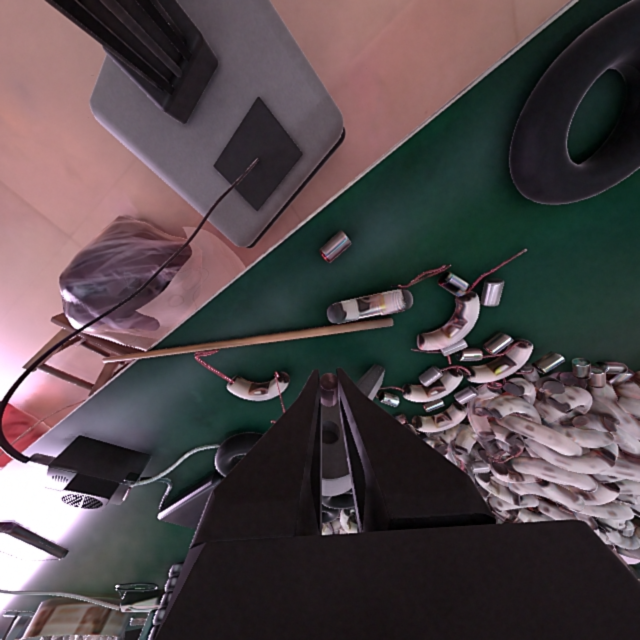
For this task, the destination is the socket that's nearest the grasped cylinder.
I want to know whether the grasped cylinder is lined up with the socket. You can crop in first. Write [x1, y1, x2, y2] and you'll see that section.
[270, 360, 380, 470]
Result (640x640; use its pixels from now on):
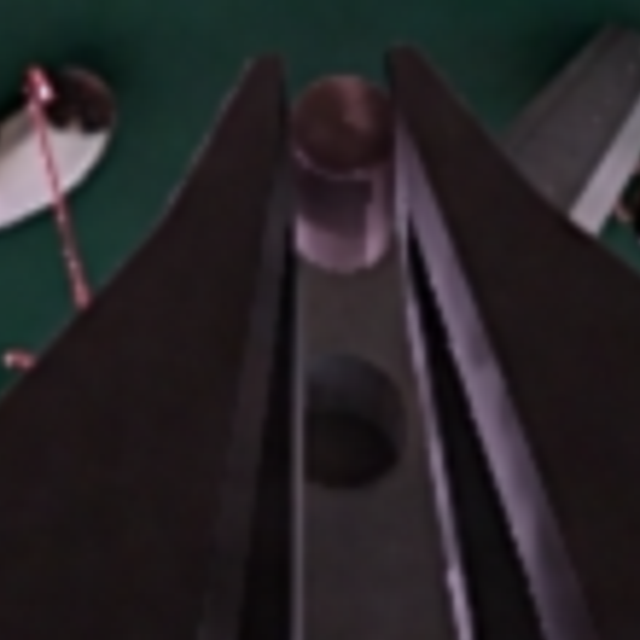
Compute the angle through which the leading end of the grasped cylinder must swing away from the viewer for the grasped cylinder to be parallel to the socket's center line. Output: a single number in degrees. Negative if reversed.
-10
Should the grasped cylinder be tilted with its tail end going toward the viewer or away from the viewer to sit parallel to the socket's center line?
Away
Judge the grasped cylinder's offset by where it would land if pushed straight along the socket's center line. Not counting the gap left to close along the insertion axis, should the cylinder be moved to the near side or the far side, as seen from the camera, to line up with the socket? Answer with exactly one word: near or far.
near
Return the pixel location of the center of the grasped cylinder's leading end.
[341, 222]
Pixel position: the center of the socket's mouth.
[339, 418]
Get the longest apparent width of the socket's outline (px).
142 px
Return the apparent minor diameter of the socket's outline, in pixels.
135 px
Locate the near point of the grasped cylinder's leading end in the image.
[339, 272]
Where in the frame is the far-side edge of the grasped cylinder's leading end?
[343, 175]
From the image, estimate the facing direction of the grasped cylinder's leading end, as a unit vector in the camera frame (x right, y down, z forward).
[0.00, 0.77, 0.64]
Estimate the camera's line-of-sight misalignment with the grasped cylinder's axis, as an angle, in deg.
29 deg
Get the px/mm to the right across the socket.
8.9
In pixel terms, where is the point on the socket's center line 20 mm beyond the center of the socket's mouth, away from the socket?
[343, 304]
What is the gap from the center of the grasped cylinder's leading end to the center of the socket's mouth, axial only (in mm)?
26.2 mm
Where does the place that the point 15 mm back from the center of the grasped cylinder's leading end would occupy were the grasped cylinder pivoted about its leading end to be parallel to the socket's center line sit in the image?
[344, 119]
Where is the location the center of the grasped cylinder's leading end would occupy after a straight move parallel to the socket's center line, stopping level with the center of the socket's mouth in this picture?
[335, 374]
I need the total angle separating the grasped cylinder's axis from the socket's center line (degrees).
10 deg
